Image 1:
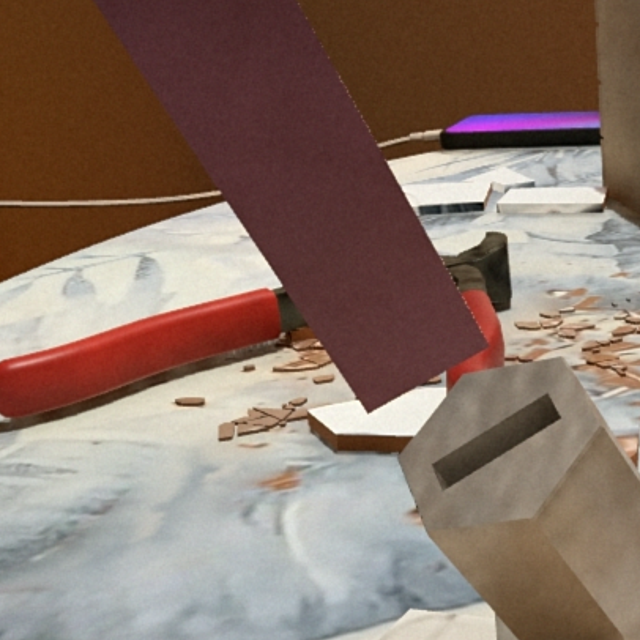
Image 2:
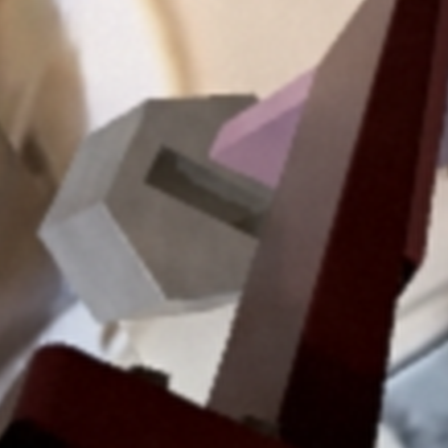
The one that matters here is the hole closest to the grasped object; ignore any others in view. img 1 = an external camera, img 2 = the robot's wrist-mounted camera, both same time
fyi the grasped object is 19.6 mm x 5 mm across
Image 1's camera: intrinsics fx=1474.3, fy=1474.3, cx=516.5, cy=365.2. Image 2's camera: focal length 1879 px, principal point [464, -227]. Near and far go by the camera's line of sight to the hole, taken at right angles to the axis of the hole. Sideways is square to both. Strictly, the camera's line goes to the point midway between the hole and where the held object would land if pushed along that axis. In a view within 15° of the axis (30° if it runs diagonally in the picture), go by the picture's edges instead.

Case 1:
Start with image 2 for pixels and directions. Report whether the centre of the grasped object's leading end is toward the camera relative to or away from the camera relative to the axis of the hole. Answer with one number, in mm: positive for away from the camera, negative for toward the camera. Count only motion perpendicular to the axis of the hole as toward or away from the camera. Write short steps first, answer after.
Image 2: leading end at [275, 170], hole at [212, 193]
Image 1: leading end at [424, 370], hole at [495, 441]
Let g be the gap along the axis, d the offset away from image 2's camera, and s the offset downward in image 2
s ≈ 0.5 mm
In image 2 it looks 9.6 mm out along the axis: 0.37 g + 0.93 d = 9.6
In image 1 it looks 14.0 mm out along the axis: 0.73 g - 0.44 d + 0.53 s = 14.0
Solving: g = 20.2 mm, d = 2.3 mm
=> 2.3
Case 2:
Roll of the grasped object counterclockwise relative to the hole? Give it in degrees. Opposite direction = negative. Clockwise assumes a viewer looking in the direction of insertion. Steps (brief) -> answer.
Across its leading end, its midline runs from [215, 141] to [335, 198]
Matched to the hole, that would run from [215, 140] to [335, 199]
So it's rolled about 1° counterclockwise
=> 1
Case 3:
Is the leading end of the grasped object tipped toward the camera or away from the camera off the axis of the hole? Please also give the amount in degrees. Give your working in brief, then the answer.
If it were straight, the grasped object would be seen about 24° from end-on
It's seen about 19° from end-on
Its back end leans 24 - 19 = 5° toward the camera, so its leading end points away from the camera
=> away, 5°
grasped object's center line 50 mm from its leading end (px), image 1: [251, 86]
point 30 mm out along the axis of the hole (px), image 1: [400, 314]
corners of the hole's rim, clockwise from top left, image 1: [431, 464], [547, 392], [561, 418], [442, 491]
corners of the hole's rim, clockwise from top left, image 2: [161, 144], [278, 205], [263, 242], [144, 182]
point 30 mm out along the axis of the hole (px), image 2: [287, 161]
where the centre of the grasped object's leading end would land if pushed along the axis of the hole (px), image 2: [226, 191]
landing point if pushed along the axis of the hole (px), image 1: [487, 453]
